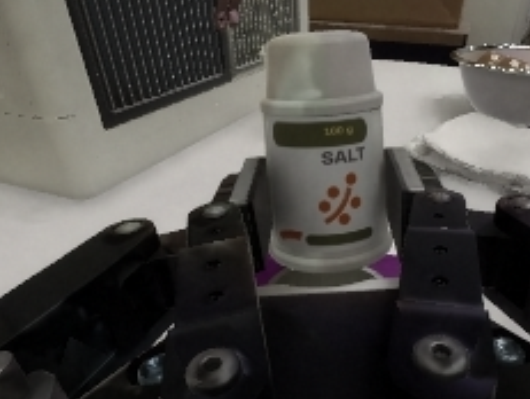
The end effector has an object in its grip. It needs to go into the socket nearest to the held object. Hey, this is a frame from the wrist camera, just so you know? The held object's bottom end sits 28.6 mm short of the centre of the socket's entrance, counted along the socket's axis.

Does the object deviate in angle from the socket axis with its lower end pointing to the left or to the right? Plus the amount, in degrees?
Right, 4 degrees
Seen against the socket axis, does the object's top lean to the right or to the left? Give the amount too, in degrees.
Left, 4 degrees
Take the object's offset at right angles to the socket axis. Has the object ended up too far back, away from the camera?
No
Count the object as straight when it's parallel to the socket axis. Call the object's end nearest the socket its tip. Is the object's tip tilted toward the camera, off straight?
Yes.
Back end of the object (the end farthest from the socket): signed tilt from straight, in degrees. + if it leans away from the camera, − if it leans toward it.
9°
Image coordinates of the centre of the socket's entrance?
(328, 297)
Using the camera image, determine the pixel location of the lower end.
(330, 245)
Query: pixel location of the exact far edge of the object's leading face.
(331, 222)
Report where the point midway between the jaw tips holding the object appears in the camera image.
(325, 182)
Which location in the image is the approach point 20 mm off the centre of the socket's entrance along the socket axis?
(329, 257)
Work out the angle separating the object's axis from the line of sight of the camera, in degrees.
65 degrees
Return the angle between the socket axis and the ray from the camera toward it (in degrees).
49 degrees
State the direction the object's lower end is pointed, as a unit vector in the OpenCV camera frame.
[0.05, 0.89, 0.44]
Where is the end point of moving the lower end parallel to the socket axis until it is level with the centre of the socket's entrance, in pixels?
(329, 304)
